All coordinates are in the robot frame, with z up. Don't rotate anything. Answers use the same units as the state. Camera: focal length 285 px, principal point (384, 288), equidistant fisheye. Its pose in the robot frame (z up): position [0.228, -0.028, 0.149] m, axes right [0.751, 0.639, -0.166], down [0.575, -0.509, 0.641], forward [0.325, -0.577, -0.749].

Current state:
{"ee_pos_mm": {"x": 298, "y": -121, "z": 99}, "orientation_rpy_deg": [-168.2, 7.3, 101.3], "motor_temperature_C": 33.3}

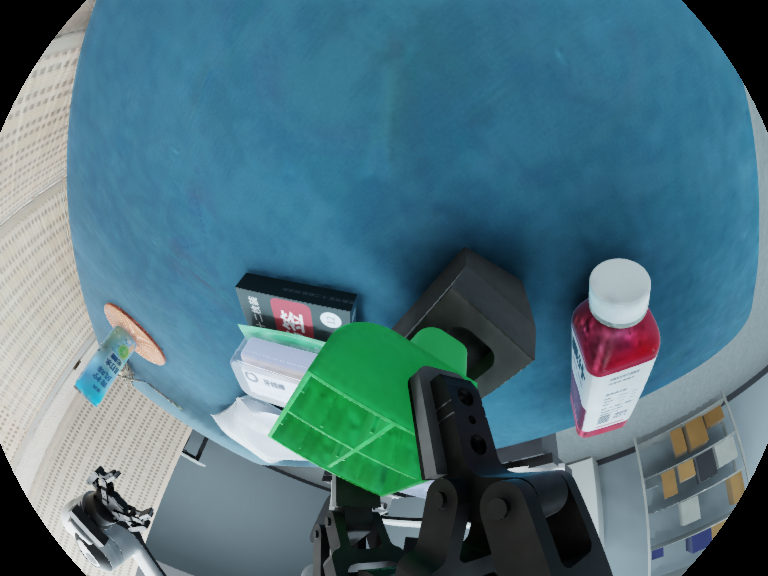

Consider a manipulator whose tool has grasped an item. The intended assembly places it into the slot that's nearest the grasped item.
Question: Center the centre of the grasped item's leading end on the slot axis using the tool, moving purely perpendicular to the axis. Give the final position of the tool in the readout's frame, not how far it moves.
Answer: {"x": 307, "y": -113, "z": 103}

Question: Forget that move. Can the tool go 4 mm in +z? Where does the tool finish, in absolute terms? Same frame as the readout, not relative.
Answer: {"x": 298, "y": -121, "z": 103}
